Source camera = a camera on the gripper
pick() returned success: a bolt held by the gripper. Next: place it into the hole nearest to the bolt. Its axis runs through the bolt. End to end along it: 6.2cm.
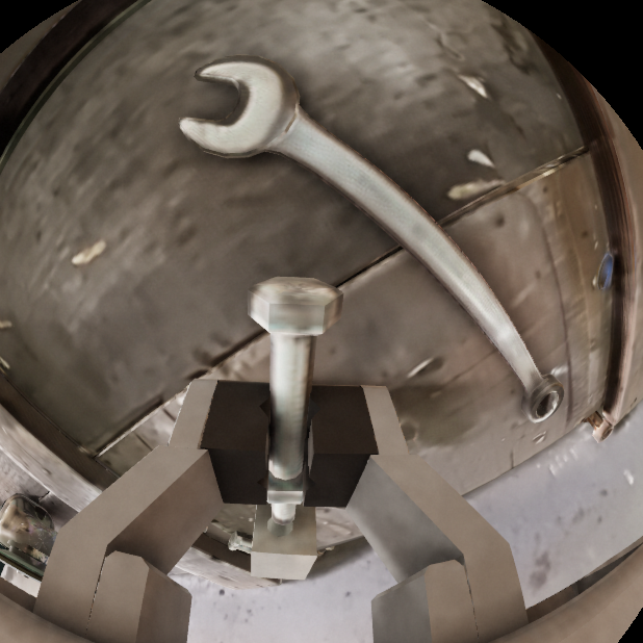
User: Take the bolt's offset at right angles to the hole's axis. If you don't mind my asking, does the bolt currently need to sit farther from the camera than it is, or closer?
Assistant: closer
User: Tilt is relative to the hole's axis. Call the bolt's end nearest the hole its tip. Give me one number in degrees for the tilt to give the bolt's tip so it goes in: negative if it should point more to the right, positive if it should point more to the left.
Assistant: +4°
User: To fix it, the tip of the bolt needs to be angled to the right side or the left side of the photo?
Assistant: It needs to be angled to the left side.
